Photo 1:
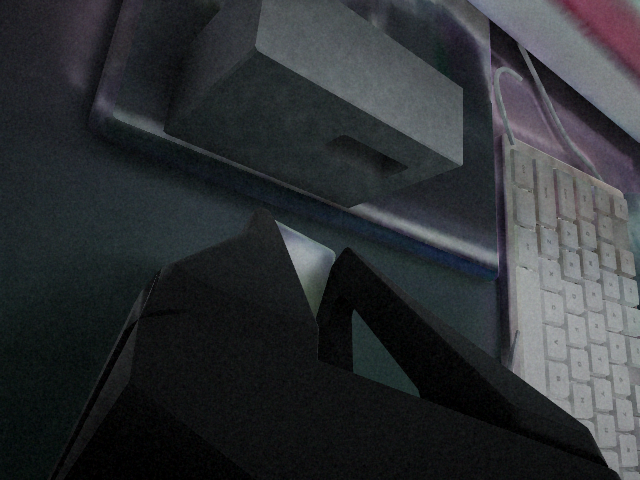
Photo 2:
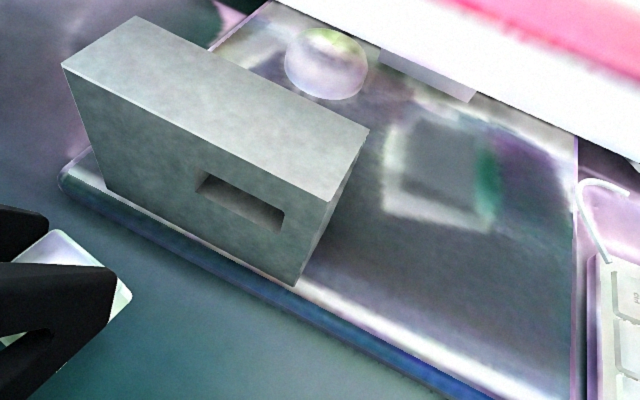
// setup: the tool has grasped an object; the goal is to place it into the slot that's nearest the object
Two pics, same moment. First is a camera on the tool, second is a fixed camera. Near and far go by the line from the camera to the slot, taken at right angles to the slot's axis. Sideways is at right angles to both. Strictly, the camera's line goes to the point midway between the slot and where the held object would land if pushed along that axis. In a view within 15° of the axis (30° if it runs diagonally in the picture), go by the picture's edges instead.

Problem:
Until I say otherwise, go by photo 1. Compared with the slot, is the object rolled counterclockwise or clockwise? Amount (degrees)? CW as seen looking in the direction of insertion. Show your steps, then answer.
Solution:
Across its leading end, its midline runs from (257, 216) to (329, 254)
Matched to the slot, that would run from (260, 215) to (327, 254)
So it's rolled about 6° counterclockwise
Answer: counterclockwise, 6 degrees
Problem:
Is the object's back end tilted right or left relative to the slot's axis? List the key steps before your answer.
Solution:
Leading end at (295, 236)
10 mm back along its center line: (283, 268)
If it were straight, that would be at (291, 270)
The difference has a component of 7.4 px left
At about 3.68 px/mm, that's 7.4 / 3.68 = 2.0 mm
Its back end leans asin(2.0 / 10) = 12° that way, so its leading end points right
Answer: left
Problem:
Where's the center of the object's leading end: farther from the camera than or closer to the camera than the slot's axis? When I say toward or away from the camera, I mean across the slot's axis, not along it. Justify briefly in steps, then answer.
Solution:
Photo 1: leading end at (295, 236), slot at (364, 158)
Photo 2: leading end at (95, 260), slot at (237, 201)
Let g be the gap along the axis, d the offset away from photo 1's camera, and s the offset to the right in photo 1
s ≈ -18.4 mm
In photo 1 it looks 22.4 mm out along the axis: 0.88 g + 0.47 d + 0.03 s = 22.4
In photo 2 it looks -18.9 mm across the axis (right is positive): 0.81 d + 0.58 s = -18.9
Solving: g = 31.5 mm, d = -10.2 mm
Answer: closer
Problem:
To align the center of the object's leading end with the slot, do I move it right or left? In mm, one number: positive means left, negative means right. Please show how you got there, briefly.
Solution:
Leading end at (295, 236), slot at (364, 158)
Gap along the axis ≈ 31.5 mm
Pushed straight in, it lands at (306, 136)
Its miss has a component of 59.8 px left
Scale that way ≈ 3.25 px/mm
Offset = 59.8 / 3.25 = 18.4 mm
Answer: -18.4
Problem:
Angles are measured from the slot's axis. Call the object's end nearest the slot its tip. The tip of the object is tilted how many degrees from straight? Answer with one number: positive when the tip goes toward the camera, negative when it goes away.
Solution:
-2°
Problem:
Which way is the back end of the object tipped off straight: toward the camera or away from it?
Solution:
The back end is tipped toward the camera.
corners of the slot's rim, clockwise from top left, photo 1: (316, 148), (344, 133), (410, 167), (381, 179)
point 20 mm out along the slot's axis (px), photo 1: (360, 217)
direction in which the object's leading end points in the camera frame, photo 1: [0.29, -0.89, 0.35]
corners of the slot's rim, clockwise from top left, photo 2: (192, 164), (285, 212), (279, 235), (194, 191)
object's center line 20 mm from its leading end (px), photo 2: (19, 326)
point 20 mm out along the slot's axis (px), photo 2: (195, 257)
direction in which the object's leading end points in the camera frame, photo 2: [0.58, -0.66, 0.49]
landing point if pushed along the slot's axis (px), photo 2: (175, 175)
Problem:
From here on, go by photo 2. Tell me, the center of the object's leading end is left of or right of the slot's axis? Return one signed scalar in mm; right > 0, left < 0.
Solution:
-18.0
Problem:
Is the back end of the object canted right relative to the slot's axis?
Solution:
no
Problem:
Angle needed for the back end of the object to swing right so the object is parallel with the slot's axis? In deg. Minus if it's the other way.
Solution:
+8
